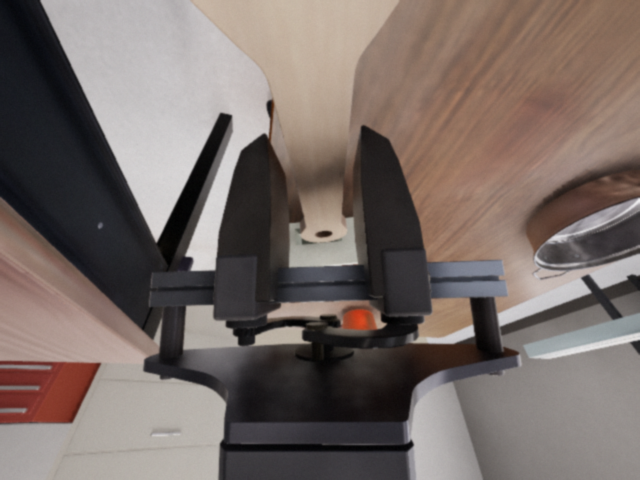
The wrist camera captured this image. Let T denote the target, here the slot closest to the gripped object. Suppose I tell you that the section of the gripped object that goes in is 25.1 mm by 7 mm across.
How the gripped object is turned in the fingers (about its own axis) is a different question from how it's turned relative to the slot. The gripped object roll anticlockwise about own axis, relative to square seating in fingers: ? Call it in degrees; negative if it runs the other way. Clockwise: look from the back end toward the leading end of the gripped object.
4
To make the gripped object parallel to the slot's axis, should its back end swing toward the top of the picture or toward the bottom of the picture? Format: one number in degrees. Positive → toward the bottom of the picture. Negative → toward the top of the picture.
13
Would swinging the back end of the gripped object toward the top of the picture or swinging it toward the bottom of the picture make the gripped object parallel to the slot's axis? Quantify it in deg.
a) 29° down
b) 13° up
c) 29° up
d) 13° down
d
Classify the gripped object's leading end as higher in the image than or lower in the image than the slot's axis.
Lower
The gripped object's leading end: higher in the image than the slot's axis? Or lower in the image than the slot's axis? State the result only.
Lower
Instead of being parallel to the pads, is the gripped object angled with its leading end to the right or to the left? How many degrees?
Left, 1°
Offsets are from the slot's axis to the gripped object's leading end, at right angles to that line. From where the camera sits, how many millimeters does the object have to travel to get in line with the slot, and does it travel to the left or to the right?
3.7 mm, to the left
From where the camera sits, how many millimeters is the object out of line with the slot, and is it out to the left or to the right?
3.7 mm, to the right
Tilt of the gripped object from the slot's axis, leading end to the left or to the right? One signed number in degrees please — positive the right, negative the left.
1
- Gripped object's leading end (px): [324, 236]
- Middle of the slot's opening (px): [318, 234]
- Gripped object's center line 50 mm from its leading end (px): [320, 191]
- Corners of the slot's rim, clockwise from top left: [294, 228], [340, 224], [342, 240], [295, 245]
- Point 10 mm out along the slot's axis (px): [317, 232]
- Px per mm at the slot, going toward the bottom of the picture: 1.6
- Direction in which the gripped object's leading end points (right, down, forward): [0.05, 0.34, 0.94]
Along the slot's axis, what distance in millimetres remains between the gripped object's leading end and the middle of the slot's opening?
Unclear from nearly end-on: roughly 0 to 13 mm. A look from the side would help.
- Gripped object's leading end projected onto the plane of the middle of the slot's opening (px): [324, 237]
